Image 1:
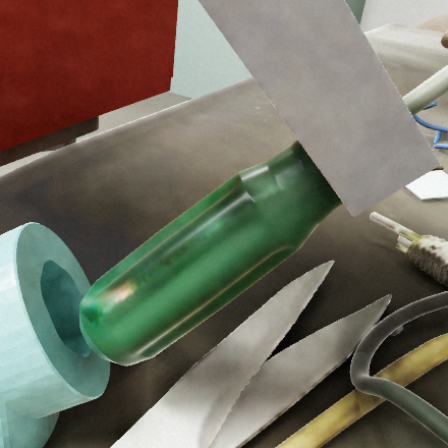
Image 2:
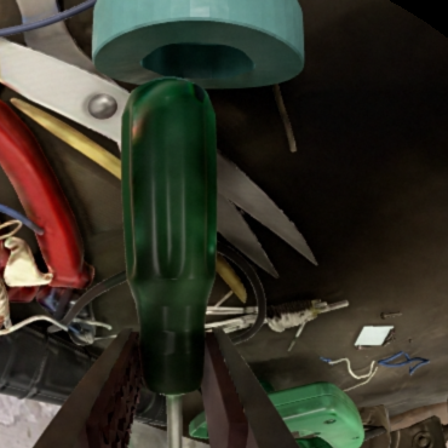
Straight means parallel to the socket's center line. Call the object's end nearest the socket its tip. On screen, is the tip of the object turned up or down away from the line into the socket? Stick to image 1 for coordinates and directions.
down

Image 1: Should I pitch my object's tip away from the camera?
No.

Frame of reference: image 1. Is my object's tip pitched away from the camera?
Yes.

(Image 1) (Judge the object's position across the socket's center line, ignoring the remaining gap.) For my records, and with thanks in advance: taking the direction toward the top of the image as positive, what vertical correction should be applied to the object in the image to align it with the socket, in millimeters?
+12.1 mm

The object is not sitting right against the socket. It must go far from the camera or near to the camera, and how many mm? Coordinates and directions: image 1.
Far from the camera, by 1.8 mm.

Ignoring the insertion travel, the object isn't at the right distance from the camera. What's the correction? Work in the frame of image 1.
Move it farther from the camera.

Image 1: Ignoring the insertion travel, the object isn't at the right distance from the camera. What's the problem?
It's too close to the camera.
